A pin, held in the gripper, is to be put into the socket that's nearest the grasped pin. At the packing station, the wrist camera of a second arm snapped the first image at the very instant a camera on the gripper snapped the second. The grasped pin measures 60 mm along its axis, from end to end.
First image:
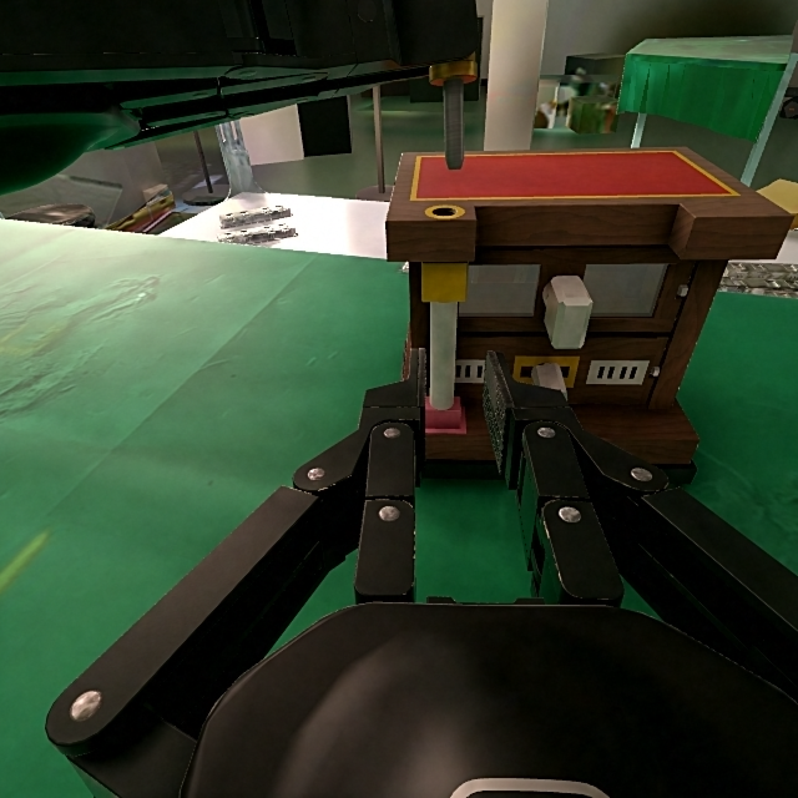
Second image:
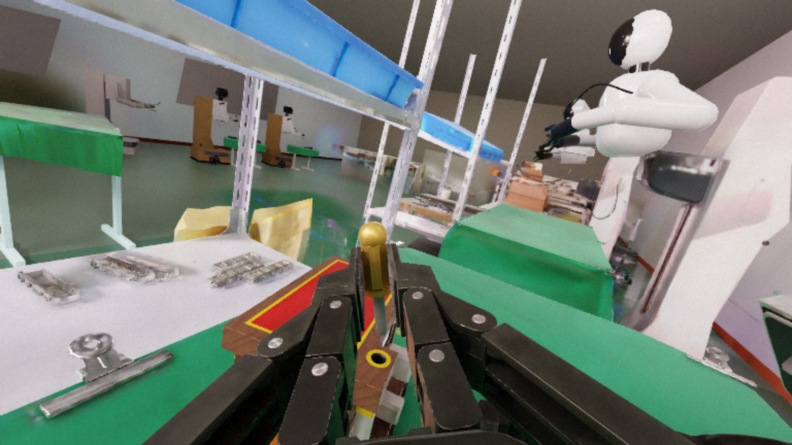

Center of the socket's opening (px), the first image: (444, 211)
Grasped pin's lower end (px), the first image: (455, 169)
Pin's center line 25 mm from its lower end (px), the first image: (453, 77)
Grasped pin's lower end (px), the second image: (382, 333)
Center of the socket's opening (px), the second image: (378, 358)
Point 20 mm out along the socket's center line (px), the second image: (386, 325)
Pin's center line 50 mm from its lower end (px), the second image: (373, 242)
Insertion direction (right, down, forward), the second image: [-0.21, 0.95, 0.25]
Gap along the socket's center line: 12 mm
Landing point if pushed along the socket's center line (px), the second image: (377, 353)
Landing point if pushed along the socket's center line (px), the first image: (453, 209)
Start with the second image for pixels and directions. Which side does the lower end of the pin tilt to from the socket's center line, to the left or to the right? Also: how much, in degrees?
Right, 16.4 deg
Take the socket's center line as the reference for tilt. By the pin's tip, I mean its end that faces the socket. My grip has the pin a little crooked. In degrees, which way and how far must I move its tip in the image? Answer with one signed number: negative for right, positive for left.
16.4°
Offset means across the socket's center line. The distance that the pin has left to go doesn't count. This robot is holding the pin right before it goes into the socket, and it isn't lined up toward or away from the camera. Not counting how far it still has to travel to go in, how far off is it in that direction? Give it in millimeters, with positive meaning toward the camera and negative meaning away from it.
-3 mm
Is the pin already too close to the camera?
No
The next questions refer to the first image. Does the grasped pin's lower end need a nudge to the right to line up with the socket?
No
